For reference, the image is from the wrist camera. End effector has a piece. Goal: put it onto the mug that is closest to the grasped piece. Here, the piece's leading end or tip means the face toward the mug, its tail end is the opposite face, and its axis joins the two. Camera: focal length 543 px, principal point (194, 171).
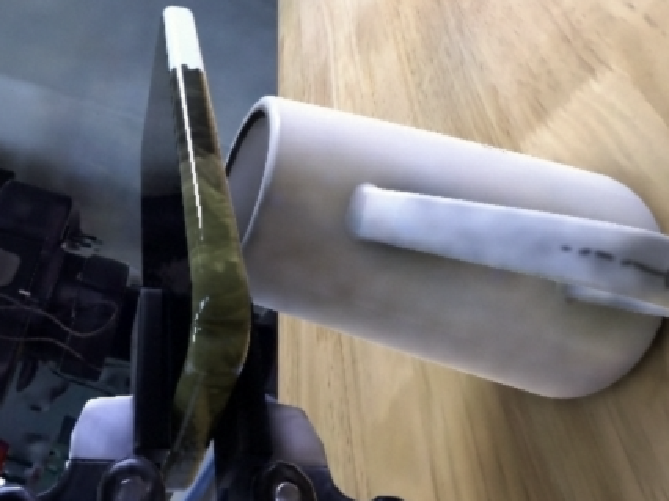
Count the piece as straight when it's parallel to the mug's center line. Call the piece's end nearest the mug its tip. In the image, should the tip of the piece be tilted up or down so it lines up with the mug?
down
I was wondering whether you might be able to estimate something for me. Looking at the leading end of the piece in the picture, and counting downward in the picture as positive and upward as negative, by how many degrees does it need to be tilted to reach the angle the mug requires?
+11°
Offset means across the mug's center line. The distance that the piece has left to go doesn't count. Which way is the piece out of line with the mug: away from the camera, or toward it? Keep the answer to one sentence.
It is out of line toward the camera.
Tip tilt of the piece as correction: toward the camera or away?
As correction, the tip should be tilted 2° toward the camera.
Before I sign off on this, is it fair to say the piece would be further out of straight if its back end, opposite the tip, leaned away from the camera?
No
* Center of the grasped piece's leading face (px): (193, 200)
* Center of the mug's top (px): (235, 190)
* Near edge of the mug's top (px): (261, 195)
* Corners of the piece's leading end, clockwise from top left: (194, 3), (266, 329), (193, 498), (166, 152)
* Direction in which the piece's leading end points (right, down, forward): [0.98, 0.09, 0.18]
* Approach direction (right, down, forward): [0.95, 0.27, 0.14]
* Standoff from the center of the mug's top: 14.9 mm
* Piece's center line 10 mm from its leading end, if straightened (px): (163, 192)
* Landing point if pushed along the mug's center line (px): (237, 212)
